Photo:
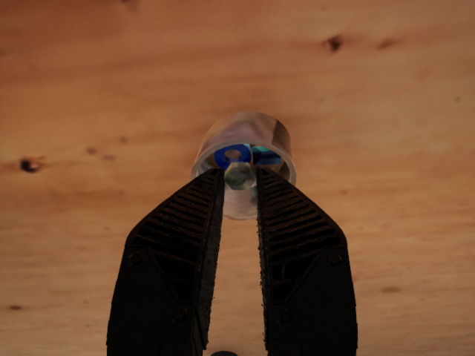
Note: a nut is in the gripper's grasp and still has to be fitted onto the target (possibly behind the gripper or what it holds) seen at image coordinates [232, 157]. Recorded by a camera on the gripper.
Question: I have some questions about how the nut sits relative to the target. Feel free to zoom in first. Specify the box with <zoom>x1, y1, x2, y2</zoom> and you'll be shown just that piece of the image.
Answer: <zoom>200, 100, 300, 200</zoom>
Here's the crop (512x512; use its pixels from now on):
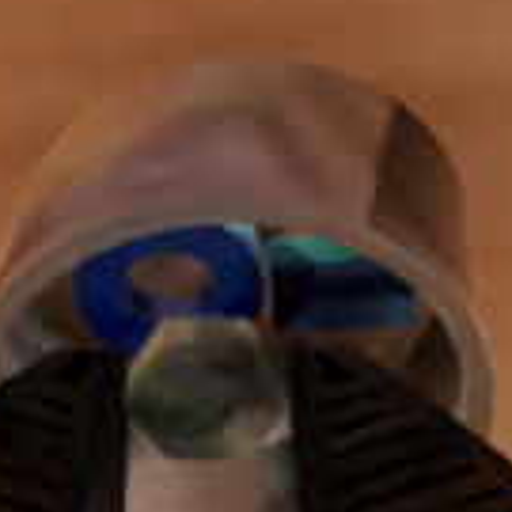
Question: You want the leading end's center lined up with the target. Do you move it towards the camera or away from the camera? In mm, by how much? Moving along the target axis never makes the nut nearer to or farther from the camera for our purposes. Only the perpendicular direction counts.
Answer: 2.4 mm towards
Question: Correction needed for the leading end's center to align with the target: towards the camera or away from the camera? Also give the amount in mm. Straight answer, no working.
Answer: 2.4 mm towards
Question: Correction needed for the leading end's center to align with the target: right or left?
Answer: Left
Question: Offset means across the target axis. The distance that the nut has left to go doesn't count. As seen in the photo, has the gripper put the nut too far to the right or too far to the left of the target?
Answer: It has put it too far to the right.
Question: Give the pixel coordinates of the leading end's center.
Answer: (207, 368)
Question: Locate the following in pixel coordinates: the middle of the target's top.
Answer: (169, 291)
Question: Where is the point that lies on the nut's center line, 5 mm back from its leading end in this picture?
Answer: (205, 412)
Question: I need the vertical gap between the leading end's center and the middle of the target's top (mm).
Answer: 7.0
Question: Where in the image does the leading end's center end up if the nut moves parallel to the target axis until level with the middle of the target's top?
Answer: (208, 315)
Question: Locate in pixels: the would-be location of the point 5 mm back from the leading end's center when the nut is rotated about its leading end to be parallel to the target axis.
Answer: (207, 408)
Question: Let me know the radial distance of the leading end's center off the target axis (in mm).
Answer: 4.1
